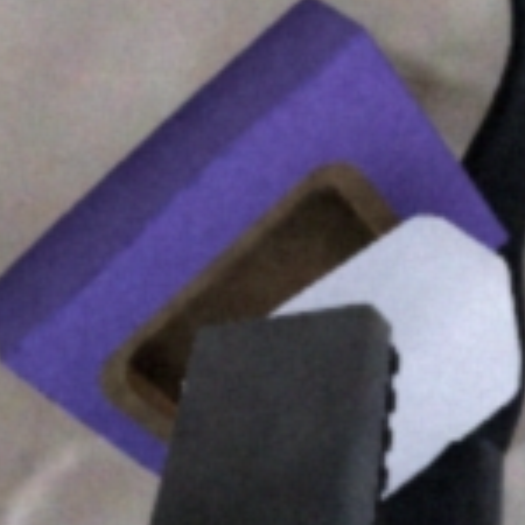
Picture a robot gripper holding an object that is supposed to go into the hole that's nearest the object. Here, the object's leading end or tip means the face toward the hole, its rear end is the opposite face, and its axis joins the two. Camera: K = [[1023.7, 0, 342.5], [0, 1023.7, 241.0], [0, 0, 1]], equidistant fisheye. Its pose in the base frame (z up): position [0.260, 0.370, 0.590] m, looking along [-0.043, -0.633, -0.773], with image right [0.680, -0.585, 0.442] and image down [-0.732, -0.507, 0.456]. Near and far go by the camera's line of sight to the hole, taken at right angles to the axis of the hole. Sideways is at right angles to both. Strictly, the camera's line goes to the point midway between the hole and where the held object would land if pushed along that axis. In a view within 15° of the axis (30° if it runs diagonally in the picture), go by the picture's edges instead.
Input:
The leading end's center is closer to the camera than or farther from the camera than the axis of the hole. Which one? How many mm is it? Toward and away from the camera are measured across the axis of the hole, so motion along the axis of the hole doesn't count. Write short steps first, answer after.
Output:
Leading end at (326, 351), hole at (273, 326)
Gap along the axis ≈ 18.6 mm
Pushed straight in, it lands at (268, 279)
Its miss has a component of 39.9 px closer to the camera
Scale that way ≈ 5.48 px/mm
Offset = 39.9 / 5.48 = 7.3 mm
Answer: Closer, 7.3 mm
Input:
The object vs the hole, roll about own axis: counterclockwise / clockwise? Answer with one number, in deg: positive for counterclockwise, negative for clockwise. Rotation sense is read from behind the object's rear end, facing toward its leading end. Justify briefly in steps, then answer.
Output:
Across its leading end, its midline runs from (199, 440) to (443, 268)
Matched to the hole, that would run from (220, 463) to (431, 240)
So it's rolled about 17° clockwise
Answer: -17
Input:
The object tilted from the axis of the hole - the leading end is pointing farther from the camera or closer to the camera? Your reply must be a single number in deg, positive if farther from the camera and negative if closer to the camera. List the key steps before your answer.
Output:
Leading end at (326, 351)
10 mm back along its center line: (374, 395)
If it were straight, that would be at (363, 397)
The difference has a component of 6.8 px farther from the camera
At about 5.77 px/mm, that's 6.8 / 5.77 = 1.2 mm
Its rear end leans asin(1.2 / 10) = 7° that way, so its leading end points closer to the camera
Answer: -7
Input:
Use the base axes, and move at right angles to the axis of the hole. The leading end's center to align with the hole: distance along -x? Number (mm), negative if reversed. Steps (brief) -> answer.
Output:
Move right ≈ -3.6 mm, along [0.98, -0.21, 0.00]
Move farther from the camera ≈ 7.3 mm, along [-0.21, -0.98, 0.00]
x: -3.6 × 0.98 + 7.3 × -0.21 = -5.1 mm
Answer: 5.1
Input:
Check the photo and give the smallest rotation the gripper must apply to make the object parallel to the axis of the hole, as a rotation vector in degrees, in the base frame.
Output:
[-8, -5, 0]
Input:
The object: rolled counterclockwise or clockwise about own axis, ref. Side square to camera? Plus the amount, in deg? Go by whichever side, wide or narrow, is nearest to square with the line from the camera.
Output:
Clockwise, 18°
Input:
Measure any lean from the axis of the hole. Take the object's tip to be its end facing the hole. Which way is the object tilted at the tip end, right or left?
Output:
Left
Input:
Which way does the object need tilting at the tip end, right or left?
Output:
Right
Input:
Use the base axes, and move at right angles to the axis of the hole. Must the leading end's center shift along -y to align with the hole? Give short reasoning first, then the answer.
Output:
Move right ≈ -3.6 mm, along [0.98, -0.21, 0.00]
Move farther from the camera ≈ 7.3 mm, along [-0.21, -0.98, 0.00]
y: -3.6 × -0.21 + 7.3 × -0.98 = -6.4 mm
Answer: Yes
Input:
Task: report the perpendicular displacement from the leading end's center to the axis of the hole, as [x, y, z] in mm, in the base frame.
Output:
[-5.0, -6.3, 0.0]
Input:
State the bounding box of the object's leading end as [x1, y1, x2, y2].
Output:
[165, 197, 456, 495]
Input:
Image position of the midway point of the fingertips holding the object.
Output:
(362, 416)
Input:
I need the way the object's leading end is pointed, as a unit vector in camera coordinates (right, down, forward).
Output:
[-0.58, -0.45, 0.68]
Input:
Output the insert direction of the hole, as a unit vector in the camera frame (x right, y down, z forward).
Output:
[-0.44, -0.46, 0.77]
